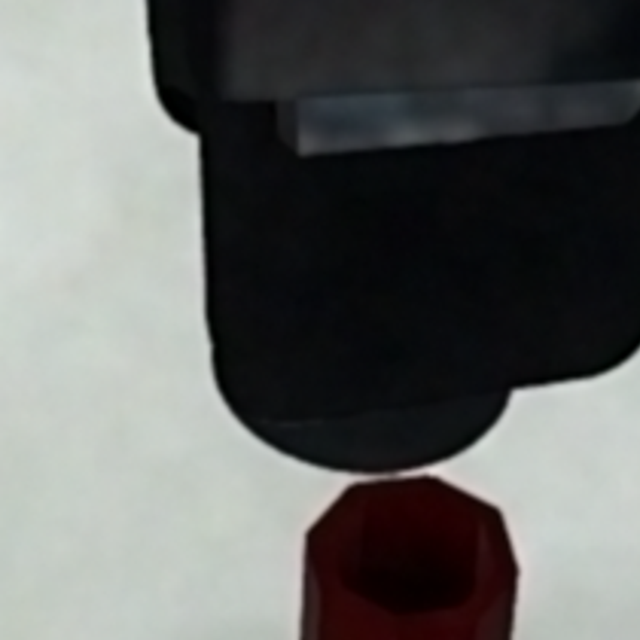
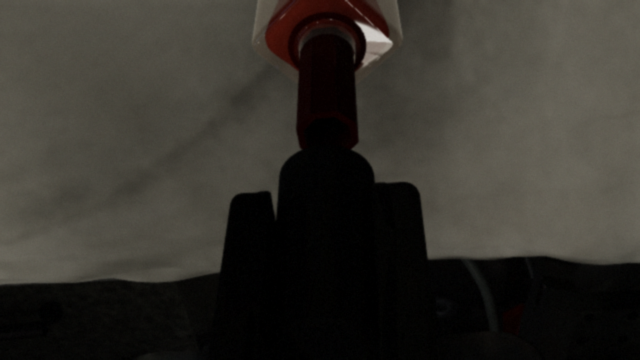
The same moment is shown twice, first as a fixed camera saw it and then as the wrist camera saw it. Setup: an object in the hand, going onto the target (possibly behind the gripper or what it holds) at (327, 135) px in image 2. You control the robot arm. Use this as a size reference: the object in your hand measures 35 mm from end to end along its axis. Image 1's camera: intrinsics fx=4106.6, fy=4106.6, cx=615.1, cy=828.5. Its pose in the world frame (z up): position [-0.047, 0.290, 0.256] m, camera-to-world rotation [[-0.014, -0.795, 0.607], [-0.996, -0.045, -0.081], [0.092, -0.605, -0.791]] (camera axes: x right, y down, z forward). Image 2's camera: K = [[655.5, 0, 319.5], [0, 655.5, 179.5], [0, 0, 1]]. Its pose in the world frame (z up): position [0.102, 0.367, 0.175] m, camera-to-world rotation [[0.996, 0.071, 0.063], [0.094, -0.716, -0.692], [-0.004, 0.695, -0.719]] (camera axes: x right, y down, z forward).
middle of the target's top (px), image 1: (412, 552)
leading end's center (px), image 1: (363, 365)
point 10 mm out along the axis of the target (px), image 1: (421, 435)
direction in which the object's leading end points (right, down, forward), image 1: [-0.11, 0.60, 0.79]
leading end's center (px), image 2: (326, 179)
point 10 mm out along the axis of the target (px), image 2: (327, 170)
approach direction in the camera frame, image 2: [0.00, -0.69, 0.72]
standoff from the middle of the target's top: 16.1 mm
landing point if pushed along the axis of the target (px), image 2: (326, 121)
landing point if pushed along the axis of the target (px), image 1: (351, 557)
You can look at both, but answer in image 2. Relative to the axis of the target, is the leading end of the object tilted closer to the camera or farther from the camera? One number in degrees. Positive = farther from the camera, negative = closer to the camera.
-1
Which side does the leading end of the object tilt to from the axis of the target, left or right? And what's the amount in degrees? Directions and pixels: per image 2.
0°
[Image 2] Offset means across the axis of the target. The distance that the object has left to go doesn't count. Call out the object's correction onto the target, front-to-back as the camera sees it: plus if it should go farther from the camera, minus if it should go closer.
+3.6 mm
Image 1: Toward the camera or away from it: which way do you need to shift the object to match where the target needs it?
Away
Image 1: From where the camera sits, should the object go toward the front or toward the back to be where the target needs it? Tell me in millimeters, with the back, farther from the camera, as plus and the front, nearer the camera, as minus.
+0.7 mm
